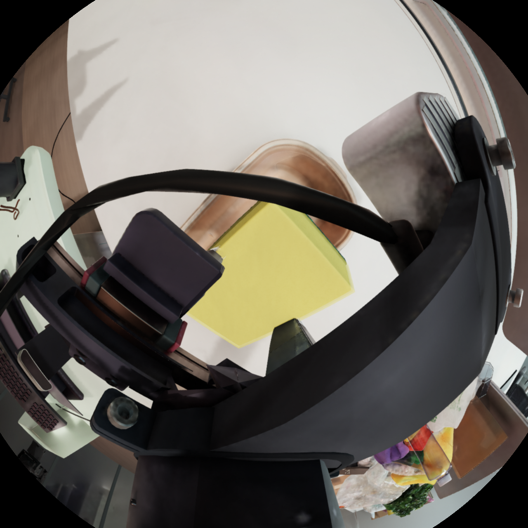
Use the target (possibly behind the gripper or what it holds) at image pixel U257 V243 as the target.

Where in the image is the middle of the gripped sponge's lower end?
(257,265)
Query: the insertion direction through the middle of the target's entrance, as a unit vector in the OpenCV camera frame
[-0.04, -0.30, 0.95]
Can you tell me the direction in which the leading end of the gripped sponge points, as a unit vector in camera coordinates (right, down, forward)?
[0.14, -0.59, 0.79]
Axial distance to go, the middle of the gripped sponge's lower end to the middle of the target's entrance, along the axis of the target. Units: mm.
Unclear from nearly end-on: roughly 23 to 42 mm. A side view would help.
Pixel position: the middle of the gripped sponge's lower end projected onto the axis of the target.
(258,251)
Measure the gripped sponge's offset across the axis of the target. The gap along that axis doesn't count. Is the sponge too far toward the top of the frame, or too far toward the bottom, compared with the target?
Too far toward the bottom
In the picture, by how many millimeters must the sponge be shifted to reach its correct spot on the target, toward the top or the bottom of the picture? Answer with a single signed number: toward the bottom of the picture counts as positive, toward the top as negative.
-11 mm
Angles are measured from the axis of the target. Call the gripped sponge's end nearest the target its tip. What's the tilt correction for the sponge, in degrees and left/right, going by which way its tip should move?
10° left
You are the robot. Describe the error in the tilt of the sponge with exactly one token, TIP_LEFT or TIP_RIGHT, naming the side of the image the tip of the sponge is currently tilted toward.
TIP_RIGHT
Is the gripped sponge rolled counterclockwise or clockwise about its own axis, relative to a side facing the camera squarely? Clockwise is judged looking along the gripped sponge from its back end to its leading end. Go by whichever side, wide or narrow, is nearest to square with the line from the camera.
clockwise
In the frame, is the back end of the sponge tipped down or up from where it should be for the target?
down
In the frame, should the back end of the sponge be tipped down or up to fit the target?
up
